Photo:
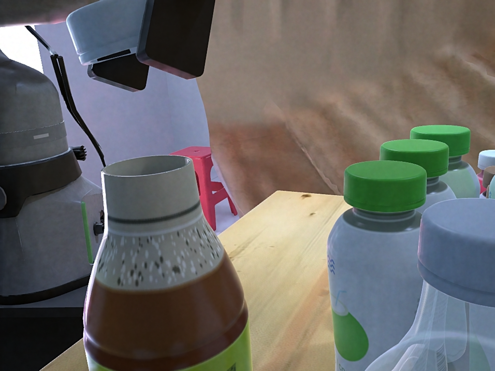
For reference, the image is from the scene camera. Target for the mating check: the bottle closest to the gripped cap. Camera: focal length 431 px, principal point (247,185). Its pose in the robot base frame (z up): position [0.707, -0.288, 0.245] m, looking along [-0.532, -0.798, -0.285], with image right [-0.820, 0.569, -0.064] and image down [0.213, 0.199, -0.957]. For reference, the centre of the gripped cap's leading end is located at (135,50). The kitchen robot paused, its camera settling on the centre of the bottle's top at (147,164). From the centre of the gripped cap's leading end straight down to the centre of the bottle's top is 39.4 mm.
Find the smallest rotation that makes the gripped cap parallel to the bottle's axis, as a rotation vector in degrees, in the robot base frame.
[-5, -11, 0]
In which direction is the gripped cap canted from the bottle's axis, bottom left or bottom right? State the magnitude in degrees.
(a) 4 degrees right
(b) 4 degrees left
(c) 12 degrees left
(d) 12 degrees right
d
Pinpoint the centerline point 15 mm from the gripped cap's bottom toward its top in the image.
(121,6)
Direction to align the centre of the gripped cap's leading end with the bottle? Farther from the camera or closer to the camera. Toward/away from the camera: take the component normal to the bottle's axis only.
closer
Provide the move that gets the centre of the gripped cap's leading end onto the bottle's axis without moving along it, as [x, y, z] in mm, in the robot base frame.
[5.8, 11.9, 0.0]
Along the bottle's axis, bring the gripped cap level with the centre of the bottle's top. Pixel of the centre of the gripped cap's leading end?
(150,157)
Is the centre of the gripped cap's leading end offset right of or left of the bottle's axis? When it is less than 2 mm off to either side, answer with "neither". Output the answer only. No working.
neither
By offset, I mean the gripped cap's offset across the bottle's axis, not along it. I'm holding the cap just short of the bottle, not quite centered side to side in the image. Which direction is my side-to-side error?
Rightward.
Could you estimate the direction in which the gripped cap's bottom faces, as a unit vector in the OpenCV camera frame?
[0.27, 0.91, 0.30]
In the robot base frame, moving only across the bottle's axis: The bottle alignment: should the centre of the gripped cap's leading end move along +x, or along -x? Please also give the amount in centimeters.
+x, 0.58 cm
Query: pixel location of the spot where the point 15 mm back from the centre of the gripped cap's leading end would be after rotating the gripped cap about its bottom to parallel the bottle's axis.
(130,5)
